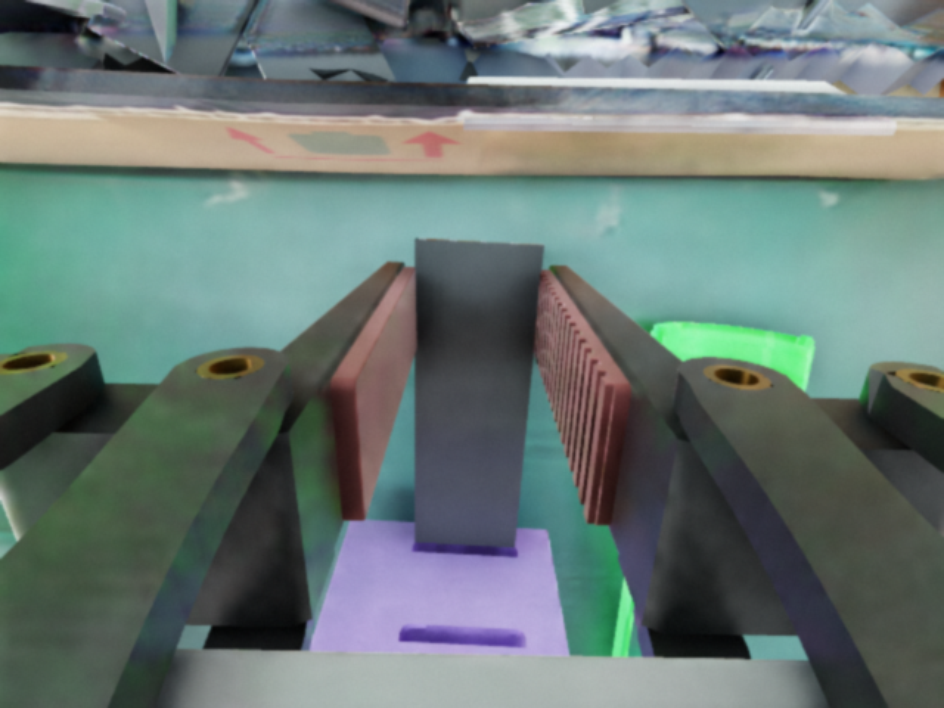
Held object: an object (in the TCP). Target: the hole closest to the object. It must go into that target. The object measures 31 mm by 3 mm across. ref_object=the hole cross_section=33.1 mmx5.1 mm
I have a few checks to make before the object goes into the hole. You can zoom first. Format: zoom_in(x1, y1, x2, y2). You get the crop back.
zoom_in(270, 250, 690, 670)
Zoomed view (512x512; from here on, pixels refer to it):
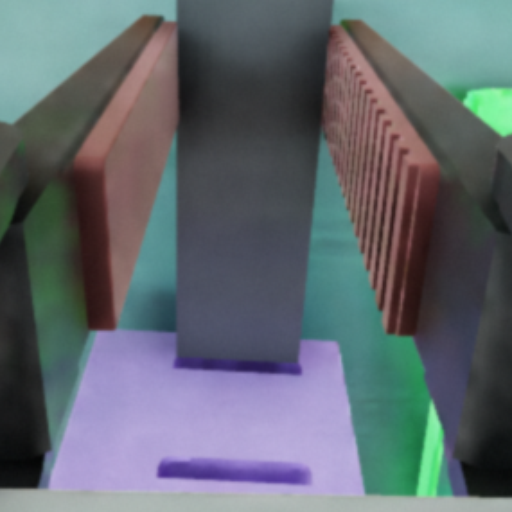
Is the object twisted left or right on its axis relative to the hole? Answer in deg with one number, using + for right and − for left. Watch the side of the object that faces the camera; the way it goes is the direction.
-1
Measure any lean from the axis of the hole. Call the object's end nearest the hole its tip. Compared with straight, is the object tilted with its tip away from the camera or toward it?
It's tilted with its tip toward the camera.
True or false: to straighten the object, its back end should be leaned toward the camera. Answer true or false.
true
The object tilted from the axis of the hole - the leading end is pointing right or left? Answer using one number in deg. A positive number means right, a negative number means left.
1
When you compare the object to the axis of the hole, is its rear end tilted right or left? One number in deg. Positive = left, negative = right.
1
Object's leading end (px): (237, 356)
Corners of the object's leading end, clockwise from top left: (178, 348), (297, 354), (298, 363), (176, 357)
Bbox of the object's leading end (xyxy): [176, 348, 298, 363]
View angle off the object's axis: 47°
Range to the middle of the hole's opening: 16.9 cm
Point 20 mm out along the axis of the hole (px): (242, 303)
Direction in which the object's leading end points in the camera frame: [-0.04, 0.92, 0.38]
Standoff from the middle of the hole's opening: 3 mm
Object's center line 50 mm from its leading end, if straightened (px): (250, 187)
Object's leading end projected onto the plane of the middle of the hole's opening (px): (236, 364)
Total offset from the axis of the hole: 0 mm
